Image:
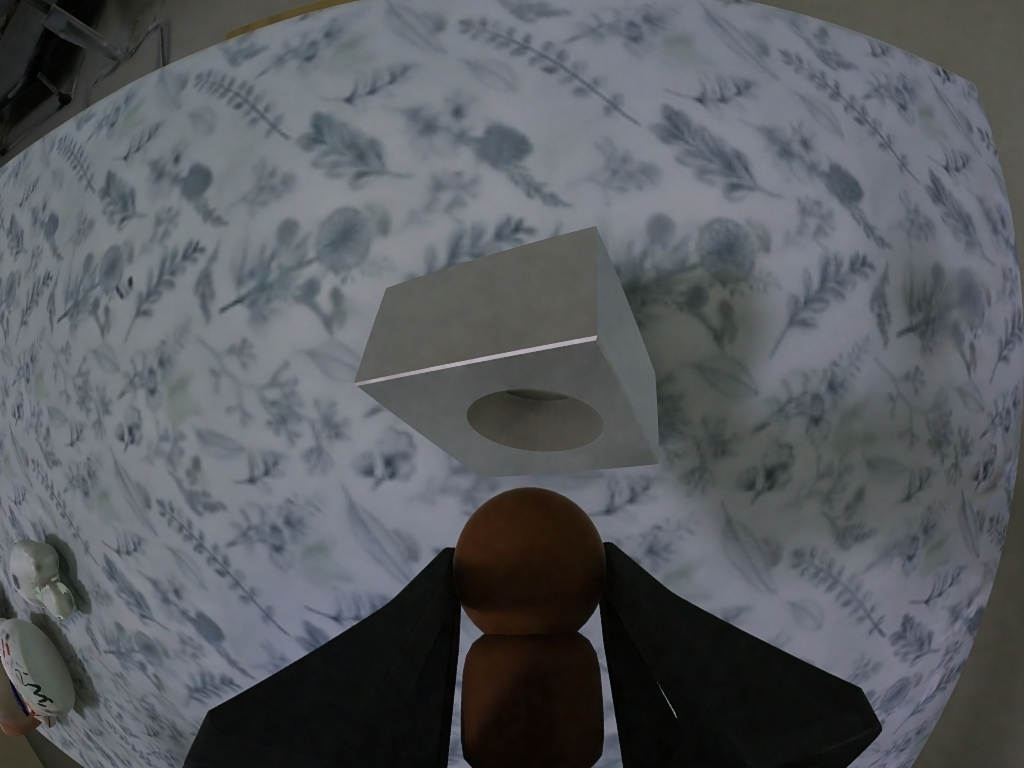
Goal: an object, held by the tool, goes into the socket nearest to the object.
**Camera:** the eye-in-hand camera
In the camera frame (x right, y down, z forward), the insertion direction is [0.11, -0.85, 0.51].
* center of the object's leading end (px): (527, 489)
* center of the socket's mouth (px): (534, 424)
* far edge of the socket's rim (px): (532, 450)
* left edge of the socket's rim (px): (466, 417)
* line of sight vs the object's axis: 74°
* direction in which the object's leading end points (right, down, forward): [-0.01, -0.87, 0.49]
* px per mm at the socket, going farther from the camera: 1.7
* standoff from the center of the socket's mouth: 18.5 mm
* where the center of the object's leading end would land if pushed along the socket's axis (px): (534, 423)
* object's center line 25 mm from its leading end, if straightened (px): (517, 590)
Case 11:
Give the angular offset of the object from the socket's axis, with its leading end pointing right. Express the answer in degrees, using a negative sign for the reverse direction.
-7
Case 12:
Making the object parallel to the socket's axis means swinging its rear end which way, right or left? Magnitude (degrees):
7° left
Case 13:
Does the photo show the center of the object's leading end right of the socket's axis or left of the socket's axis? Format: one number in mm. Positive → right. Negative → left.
-0.2
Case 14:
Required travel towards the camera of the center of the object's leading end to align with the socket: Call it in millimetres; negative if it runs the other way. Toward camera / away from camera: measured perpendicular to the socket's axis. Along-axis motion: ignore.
-0.8
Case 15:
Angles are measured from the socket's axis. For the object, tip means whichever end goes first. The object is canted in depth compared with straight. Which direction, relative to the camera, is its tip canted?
Toward the camera
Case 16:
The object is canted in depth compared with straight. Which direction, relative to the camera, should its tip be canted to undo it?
Away from the camera
